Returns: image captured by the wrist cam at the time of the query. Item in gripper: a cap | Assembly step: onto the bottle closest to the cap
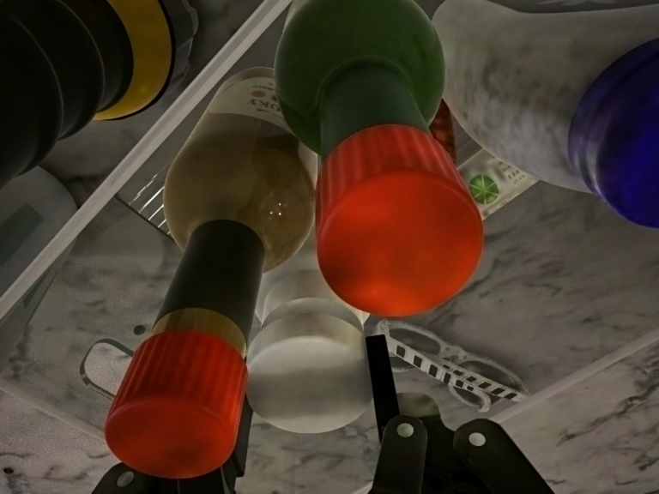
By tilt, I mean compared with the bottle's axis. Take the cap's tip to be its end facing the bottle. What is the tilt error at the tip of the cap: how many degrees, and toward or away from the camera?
3.9° away from the camera

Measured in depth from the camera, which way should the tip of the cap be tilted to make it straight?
Toward the camera

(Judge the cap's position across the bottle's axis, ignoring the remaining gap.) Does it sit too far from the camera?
Yes.

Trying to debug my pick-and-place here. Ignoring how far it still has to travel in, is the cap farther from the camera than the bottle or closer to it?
Farther

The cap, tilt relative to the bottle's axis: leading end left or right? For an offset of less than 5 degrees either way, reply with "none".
none

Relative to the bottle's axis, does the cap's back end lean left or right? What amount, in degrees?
0.1 degrees right

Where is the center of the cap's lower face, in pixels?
[310, 362]

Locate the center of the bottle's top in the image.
[312, 338]

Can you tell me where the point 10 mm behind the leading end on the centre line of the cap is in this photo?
[309, 381]

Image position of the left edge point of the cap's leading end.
[247, 361]

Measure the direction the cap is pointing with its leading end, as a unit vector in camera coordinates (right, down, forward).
[-0.02, -0.48, 0.88]

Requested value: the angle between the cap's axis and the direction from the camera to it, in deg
42.3

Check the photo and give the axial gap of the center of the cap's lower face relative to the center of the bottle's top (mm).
10.3

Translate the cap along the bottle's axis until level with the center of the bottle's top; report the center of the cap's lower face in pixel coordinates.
[310, 343]
